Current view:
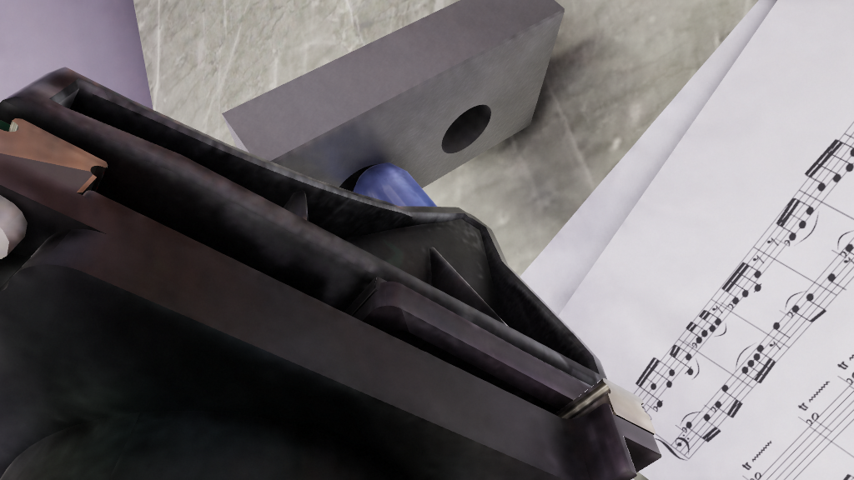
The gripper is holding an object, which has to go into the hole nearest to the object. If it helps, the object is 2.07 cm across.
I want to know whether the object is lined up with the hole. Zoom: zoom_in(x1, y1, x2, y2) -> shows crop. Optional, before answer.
zoom_in(290, 90, 440, 240)
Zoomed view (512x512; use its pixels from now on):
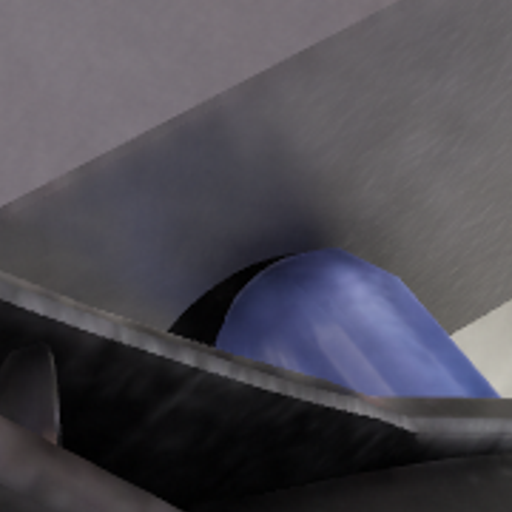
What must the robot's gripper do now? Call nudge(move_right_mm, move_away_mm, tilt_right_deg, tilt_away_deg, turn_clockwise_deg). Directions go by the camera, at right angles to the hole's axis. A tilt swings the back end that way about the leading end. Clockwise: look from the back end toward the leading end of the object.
nudge(-4.9, 4.7, -1, -5, 0)
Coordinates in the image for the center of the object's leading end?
(271,293)
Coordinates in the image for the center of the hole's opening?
(243,339)
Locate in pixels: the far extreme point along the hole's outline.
(278,380)
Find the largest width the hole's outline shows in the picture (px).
228 px
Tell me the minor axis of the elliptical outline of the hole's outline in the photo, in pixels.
113 px
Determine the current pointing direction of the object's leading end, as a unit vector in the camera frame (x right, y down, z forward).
[-0.62, -0.74, 0.28]
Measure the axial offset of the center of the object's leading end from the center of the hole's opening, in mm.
0.6 mm
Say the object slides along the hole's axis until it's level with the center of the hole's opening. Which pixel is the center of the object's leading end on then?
(267,289)
